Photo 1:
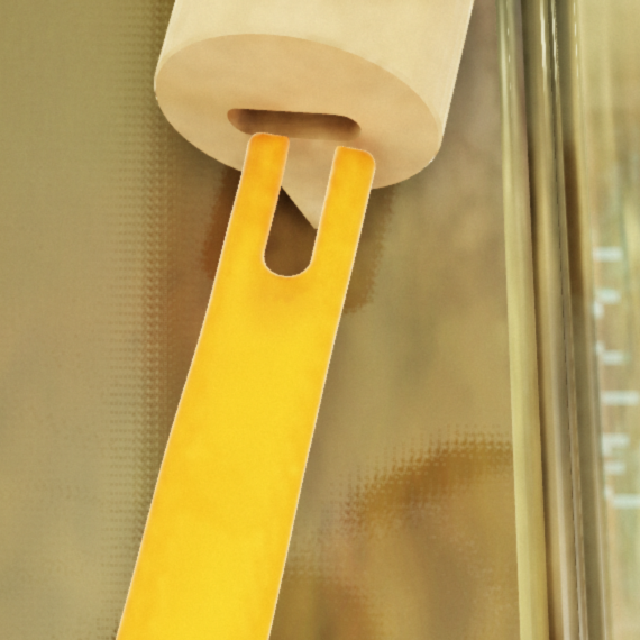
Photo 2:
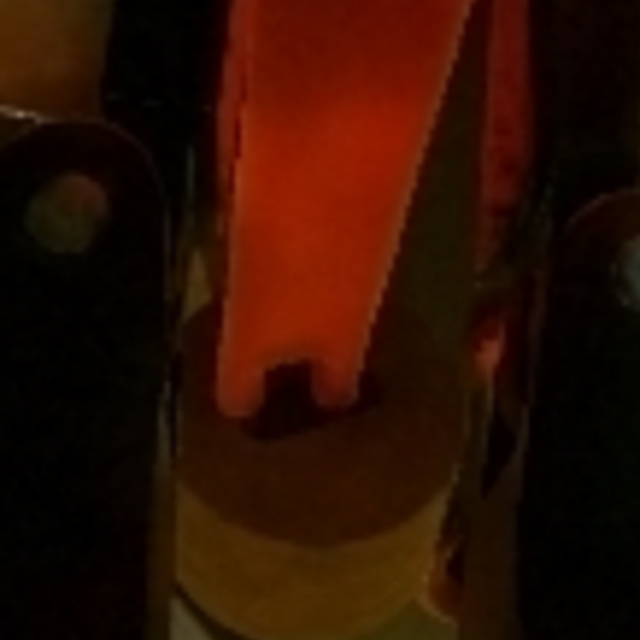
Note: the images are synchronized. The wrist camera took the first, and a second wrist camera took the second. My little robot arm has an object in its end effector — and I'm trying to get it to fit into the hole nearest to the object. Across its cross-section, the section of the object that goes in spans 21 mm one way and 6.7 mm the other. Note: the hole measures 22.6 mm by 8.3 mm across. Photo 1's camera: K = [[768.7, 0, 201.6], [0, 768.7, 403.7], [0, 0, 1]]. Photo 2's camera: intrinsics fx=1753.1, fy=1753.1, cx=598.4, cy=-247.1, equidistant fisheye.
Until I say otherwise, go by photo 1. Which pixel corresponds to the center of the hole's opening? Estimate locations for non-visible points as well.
(293, 125)
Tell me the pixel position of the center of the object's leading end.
(313, 146)
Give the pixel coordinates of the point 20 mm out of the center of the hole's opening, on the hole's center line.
(264, 239)
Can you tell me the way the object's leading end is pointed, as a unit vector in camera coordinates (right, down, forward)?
[0.24, -0.93, 0.28]
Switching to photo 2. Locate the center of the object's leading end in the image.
(285, 395)
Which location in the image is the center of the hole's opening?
(311, 403)
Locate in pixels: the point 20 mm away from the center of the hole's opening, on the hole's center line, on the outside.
(319, 340)
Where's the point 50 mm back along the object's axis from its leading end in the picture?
(305, 276)
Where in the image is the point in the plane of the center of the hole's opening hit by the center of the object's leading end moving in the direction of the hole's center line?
(284, 403)
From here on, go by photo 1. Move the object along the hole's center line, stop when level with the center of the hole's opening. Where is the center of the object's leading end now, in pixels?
(317, 131)
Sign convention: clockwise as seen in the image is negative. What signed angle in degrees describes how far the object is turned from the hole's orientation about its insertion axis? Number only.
-13.6
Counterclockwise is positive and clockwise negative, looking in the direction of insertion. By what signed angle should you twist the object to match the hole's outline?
+13.6°
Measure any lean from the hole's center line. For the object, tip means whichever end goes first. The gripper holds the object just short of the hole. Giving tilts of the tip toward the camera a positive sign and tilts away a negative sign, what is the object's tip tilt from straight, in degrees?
-9.5°
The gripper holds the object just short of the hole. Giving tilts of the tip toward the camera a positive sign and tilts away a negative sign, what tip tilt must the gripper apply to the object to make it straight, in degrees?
+9.5°
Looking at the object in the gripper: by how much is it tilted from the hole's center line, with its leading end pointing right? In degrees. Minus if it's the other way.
-0.2
